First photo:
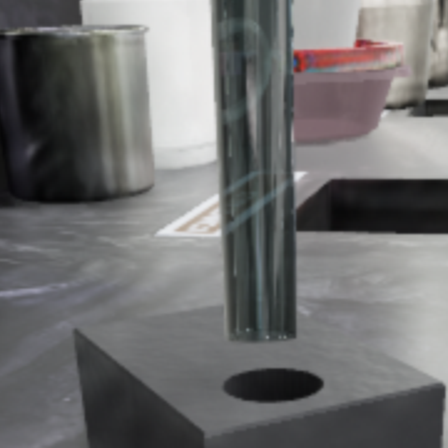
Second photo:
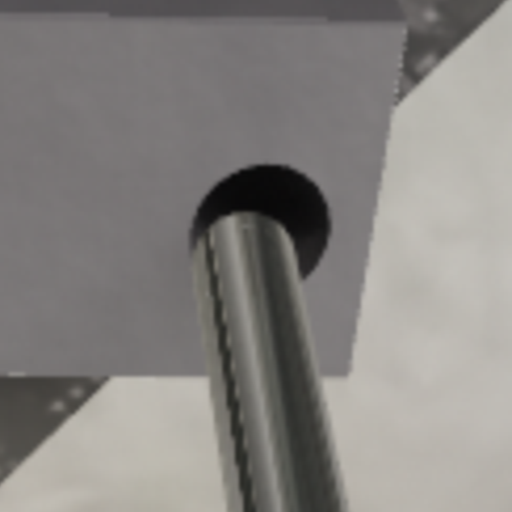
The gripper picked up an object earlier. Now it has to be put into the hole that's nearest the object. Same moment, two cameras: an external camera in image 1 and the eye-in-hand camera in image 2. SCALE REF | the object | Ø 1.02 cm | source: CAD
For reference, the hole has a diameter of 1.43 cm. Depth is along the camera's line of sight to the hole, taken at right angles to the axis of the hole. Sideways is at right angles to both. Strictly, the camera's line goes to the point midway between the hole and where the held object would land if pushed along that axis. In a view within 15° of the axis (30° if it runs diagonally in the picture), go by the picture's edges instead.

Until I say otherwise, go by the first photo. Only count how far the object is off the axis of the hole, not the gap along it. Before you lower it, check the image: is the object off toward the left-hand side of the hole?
Yes
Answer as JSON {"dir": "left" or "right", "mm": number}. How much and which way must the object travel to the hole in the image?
{"dir": "right", "mm": 1}
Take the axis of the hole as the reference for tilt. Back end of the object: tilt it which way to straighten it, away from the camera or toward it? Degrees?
Toward the camera, 8°
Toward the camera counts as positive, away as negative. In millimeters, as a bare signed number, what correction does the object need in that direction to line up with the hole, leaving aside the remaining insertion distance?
2
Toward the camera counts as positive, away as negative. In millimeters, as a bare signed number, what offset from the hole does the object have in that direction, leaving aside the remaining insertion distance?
-2
